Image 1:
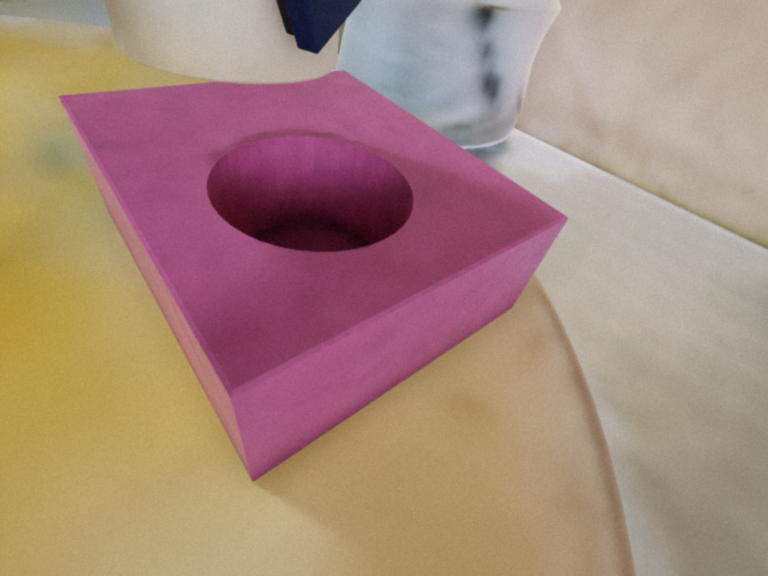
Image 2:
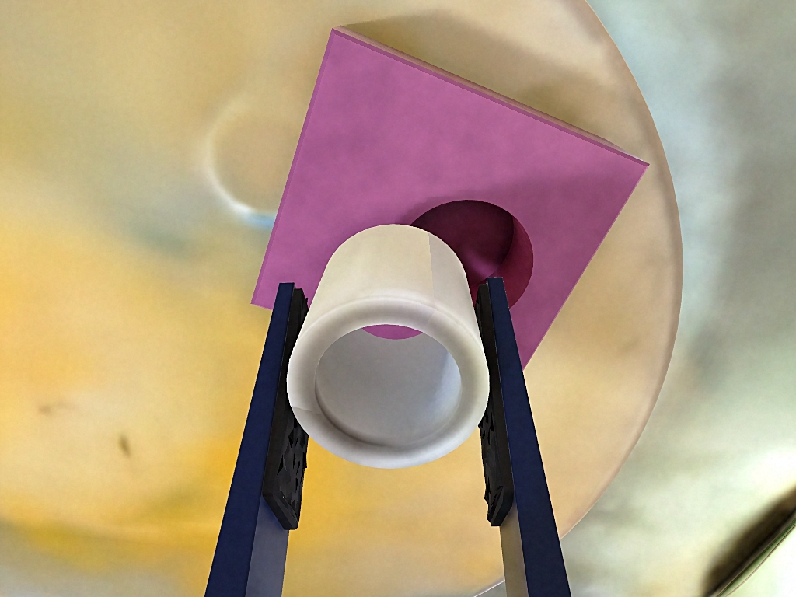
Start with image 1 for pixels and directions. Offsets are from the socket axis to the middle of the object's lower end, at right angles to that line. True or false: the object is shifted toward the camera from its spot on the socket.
False
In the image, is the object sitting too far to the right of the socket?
No
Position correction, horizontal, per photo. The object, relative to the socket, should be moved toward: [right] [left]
Right
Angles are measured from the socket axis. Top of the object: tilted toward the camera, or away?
Away
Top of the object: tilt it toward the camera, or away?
Toward
